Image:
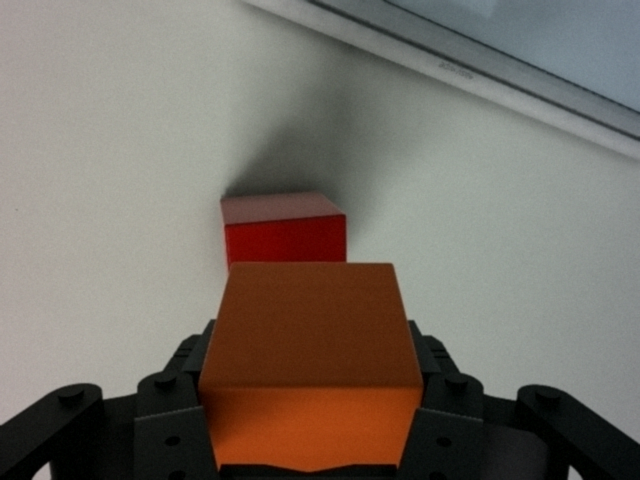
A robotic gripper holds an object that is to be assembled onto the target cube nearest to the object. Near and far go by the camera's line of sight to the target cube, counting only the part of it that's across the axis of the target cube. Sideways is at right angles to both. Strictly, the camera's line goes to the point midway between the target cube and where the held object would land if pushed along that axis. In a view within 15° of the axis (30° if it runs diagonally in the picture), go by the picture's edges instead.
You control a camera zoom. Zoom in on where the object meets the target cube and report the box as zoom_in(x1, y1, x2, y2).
zoom_in(110, 130, 450, 470)
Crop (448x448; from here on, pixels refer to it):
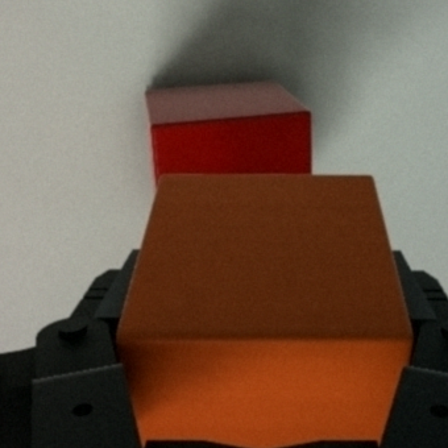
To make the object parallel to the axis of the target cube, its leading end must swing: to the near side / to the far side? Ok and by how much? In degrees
far side, 8°
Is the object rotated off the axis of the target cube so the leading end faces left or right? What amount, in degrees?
right, 17°
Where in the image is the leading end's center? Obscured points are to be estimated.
(266, 254)
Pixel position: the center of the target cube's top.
(237, 194)
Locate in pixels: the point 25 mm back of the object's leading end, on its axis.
(266, 329)
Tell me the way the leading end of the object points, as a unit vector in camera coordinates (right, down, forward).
[-0.01, -0.51, 0.86]
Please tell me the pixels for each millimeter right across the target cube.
3.2
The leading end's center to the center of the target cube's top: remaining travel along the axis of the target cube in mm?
42.6 mm
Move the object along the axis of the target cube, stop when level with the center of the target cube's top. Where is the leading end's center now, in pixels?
(237, 193)
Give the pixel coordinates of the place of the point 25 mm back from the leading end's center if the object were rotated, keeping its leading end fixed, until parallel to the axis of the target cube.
(292, 306)
